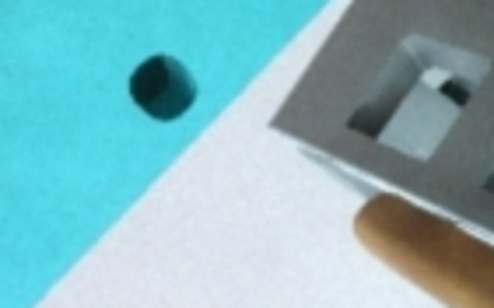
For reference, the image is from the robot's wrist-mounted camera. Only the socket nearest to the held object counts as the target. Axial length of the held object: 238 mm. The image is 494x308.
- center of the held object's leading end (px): [384, 225]
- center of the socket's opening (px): [163, 87]
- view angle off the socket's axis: 14 degrees
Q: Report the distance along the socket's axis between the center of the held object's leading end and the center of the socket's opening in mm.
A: Hard to tell from nearly end-on: roughly 115 to 148 mm. A side view would help.
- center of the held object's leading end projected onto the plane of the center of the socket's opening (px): [128, 90]
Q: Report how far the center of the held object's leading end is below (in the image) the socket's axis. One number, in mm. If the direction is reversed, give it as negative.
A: 0.0
